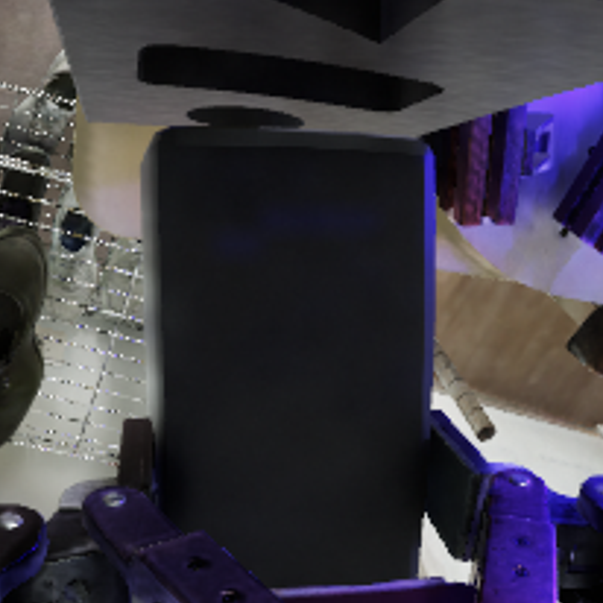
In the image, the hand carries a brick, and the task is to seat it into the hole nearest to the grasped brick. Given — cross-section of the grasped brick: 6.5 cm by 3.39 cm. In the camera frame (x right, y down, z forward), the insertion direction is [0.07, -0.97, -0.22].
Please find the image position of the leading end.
(283, 137)

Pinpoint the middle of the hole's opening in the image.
(285, 80)

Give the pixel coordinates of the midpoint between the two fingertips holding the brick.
(281, 444)

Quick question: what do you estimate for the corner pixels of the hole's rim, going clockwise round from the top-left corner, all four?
(139, 42), (453, 87), (391, 114), (136, 83)

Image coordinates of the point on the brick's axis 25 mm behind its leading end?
(285, 243)

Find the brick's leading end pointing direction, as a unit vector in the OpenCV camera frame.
[-0.02, -0.98, -0.20]

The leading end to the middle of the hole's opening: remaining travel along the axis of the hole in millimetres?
13.4 mm

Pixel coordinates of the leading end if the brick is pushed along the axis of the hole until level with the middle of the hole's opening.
(286, 83)

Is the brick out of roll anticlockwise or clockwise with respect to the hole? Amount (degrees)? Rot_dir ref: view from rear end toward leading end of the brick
3 deg clockwise

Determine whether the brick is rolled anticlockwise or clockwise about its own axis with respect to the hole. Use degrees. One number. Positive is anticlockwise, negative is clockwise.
-3

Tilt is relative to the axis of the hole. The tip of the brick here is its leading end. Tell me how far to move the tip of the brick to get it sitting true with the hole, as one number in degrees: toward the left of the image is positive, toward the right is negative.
-5°

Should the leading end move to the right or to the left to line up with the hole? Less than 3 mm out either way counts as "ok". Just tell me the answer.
ok

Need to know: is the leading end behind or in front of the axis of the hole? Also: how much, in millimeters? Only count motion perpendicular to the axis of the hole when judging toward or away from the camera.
Unclear from this view: somewhere between 1.0 mm behind and 13.0 mm behind. I'd look again from closer, or from another side.
